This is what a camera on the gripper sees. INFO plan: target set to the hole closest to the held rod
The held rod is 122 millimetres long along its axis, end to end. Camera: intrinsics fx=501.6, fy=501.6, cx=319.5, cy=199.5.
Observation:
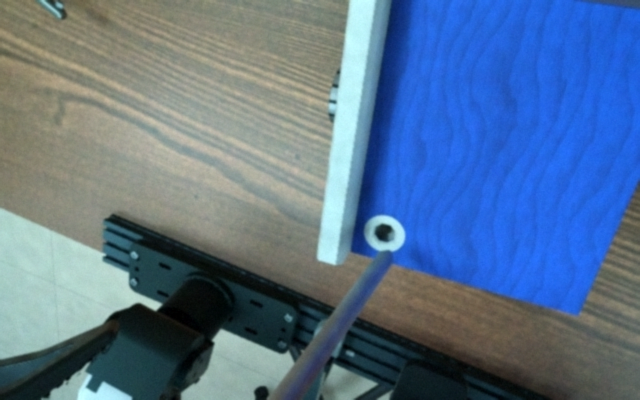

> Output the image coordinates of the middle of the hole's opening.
(384, 234)
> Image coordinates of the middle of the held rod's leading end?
(389, 253)
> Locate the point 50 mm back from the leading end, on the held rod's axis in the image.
(343, 317)
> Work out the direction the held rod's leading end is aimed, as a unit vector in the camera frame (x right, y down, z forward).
[0.42, -0.33, 0.85]
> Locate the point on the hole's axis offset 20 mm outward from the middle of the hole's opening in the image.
(373, 257)
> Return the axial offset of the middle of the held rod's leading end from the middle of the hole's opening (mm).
11.8 mm
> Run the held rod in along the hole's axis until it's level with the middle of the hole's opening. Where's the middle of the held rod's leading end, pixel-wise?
(394, 239)
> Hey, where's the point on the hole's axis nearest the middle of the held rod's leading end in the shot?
(378, 247)
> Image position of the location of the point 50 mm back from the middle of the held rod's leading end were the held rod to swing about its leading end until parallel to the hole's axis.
(357, 329)
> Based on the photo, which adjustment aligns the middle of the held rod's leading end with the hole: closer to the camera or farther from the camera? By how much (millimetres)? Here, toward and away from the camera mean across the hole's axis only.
closer, 0.5 mm
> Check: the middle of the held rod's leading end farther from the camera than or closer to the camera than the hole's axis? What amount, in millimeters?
farther, 0.5 mm
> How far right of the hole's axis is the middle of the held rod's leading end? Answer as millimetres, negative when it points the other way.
5.0
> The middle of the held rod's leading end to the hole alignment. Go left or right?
left
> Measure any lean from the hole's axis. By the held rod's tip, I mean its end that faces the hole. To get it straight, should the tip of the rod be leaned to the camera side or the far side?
Lean it 2° to the camera side.
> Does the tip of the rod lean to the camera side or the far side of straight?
It leans to the far side, by 2°.
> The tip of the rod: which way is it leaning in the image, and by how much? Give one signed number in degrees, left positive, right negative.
-7°
